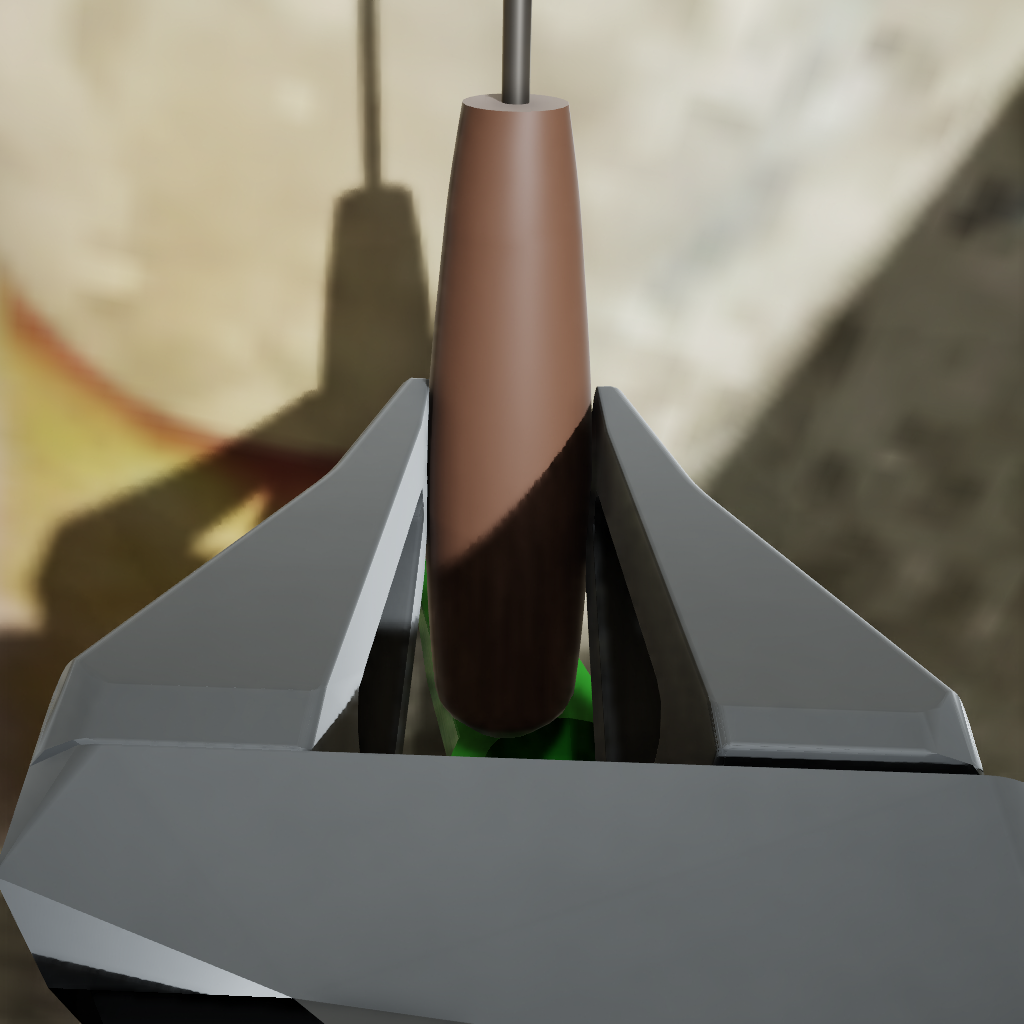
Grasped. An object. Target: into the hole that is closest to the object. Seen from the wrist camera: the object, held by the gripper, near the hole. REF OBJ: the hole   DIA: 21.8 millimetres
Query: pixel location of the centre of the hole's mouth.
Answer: (556, 766)
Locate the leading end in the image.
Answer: (504, 712)
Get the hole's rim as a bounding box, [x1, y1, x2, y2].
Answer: [480, 717, 632, 821]
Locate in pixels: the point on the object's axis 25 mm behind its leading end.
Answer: (507, 564)
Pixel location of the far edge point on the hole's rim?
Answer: (550, 718)
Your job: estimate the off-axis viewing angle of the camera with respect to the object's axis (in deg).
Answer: 52.3°
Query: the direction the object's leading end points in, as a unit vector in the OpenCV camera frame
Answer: [-0.02, 0.88, 0.47]
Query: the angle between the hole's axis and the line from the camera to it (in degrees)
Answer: 48.6°
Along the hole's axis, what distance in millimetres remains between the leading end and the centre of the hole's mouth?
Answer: 7.2 mm
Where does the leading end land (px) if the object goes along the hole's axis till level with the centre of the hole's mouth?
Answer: (508, 750)
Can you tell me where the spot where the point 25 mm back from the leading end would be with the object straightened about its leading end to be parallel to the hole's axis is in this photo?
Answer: (488, 566)
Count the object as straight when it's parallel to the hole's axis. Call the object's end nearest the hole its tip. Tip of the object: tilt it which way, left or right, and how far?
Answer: 5.9° to the right
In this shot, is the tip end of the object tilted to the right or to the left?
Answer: It's tilted to the left.
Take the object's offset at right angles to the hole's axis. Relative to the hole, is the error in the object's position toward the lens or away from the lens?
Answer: Away from the lens
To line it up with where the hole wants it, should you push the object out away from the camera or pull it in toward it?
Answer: Pull in
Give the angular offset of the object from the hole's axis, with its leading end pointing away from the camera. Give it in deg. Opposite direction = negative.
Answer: -0.9
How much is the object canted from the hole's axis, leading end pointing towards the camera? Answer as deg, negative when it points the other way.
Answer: 0.9
